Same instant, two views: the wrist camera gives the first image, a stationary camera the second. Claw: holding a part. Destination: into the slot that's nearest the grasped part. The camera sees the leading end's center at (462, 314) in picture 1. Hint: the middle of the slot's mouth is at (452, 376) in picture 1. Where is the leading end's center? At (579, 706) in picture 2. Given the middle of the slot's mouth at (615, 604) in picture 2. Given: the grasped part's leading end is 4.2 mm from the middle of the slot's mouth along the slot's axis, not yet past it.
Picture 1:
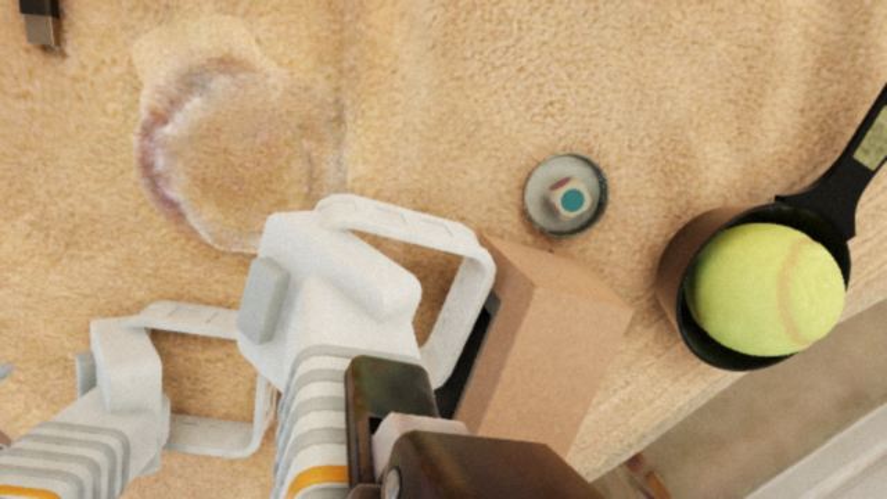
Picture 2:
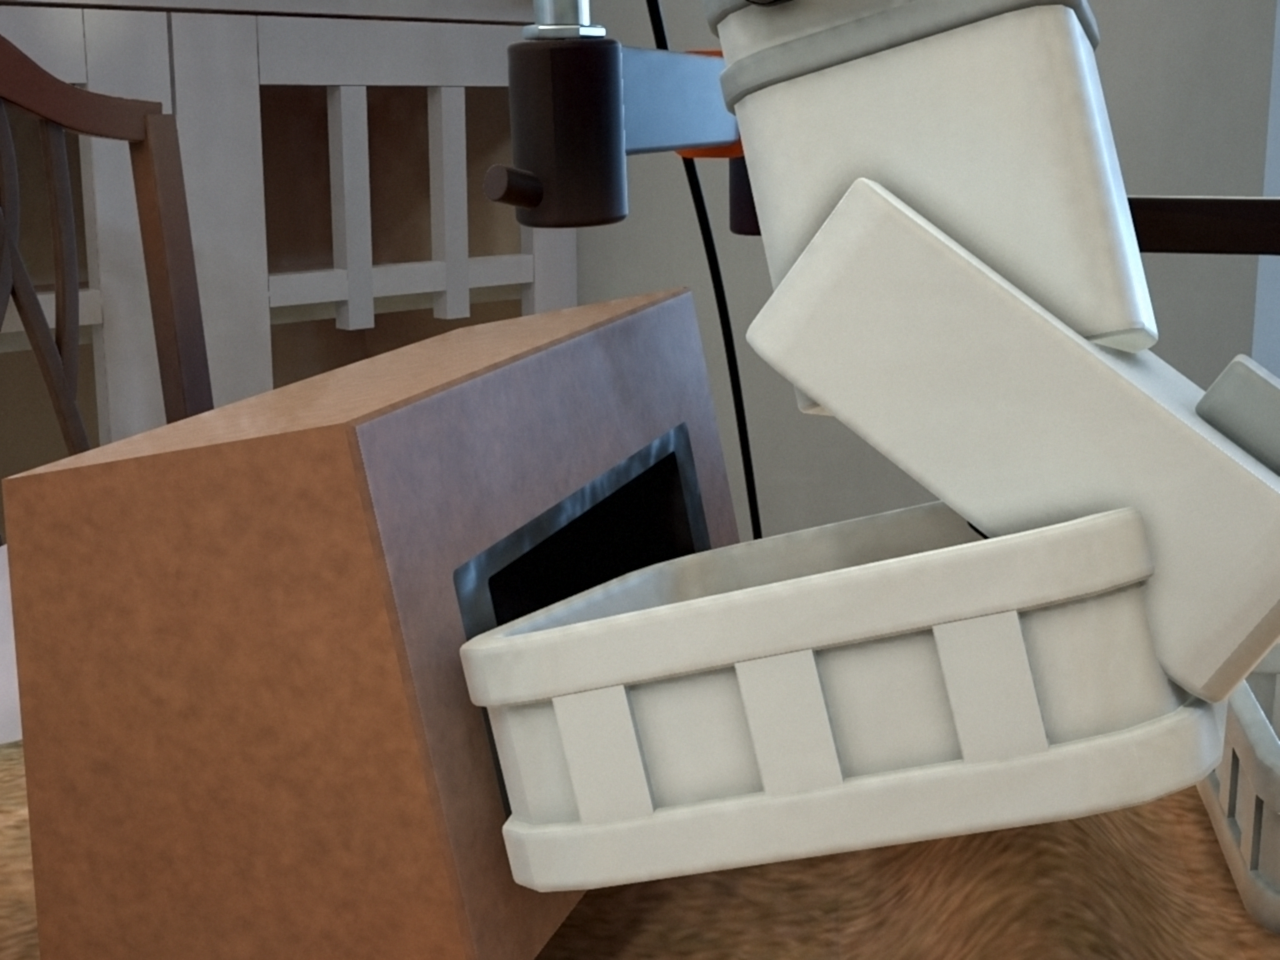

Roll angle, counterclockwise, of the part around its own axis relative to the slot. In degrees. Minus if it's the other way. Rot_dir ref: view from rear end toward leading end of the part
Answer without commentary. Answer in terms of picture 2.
-7.2
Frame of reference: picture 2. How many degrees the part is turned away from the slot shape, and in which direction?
7.2° clockwise
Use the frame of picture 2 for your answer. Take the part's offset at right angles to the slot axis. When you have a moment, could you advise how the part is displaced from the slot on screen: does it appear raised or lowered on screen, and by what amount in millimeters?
Lowered, 13 mm
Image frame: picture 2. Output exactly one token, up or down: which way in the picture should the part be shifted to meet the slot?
up
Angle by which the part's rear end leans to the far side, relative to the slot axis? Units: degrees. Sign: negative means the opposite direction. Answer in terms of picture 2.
-1.3
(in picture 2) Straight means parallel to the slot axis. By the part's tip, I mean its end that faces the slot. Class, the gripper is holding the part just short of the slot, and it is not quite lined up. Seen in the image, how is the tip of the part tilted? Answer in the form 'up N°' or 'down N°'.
down 4.5°
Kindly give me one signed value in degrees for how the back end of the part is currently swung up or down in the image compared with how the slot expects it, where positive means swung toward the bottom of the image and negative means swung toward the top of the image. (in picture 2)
-4.5°
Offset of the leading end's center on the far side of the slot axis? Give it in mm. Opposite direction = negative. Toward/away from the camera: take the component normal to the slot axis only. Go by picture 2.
-27
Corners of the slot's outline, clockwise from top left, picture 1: (472, 289), (491, 316), (433, 467), (421, 425)
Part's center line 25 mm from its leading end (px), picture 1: (412, 304)
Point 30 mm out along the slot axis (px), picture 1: (391, 366)
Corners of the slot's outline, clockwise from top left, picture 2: (486, 579), (674, 449), (709, 623), (537, 809)
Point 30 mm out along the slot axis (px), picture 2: (820, 580)
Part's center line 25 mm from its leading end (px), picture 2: (767, 671)
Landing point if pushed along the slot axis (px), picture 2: (548, 709)
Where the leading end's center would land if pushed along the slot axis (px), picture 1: (471, 315)
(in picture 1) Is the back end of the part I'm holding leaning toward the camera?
Yes.
